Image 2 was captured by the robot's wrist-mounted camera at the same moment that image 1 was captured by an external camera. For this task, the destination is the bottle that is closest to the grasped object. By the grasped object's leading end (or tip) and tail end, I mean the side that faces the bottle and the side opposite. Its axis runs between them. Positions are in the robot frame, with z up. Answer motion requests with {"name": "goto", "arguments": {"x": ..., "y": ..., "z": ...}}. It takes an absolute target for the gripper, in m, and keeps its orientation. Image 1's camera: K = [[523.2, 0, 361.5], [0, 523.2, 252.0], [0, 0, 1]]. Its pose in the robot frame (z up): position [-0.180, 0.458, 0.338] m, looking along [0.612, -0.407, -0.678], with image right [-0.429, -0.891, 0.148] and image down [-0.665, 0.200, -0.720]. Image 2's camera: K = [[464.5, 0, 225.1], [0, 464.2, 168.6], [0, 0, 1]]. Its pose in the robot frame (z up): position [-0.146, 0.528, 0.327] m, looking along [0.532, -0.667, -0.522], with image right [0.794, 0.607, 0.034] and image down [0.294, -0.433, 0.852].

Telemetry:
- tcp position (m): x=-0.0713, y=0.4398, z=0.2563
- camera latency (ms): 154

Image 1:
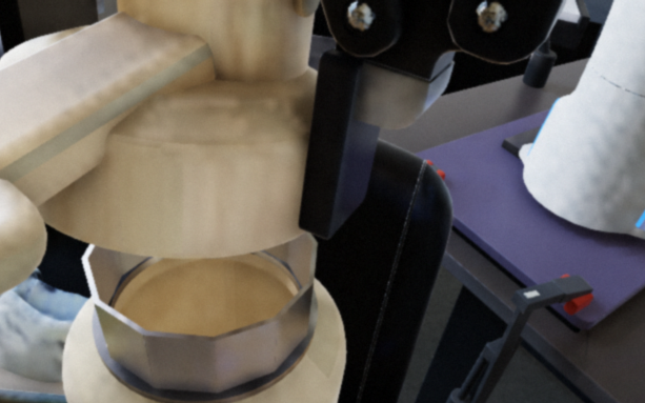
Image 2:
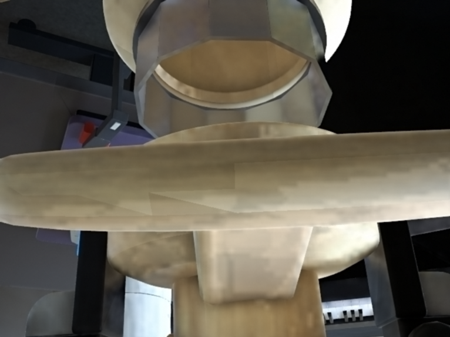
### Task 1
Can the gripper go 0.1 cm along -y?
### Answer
{"name": "goto", "arguments": {"x": -0.0713, "y": 0.4388, "z": 0.2563}}
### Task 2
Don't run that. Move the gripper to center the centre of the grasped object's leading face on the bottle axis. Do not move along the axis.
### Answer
{"name": "goto", "arguments": {"x": -0.0687, "y": 0.4363, "z": 0.2563}}
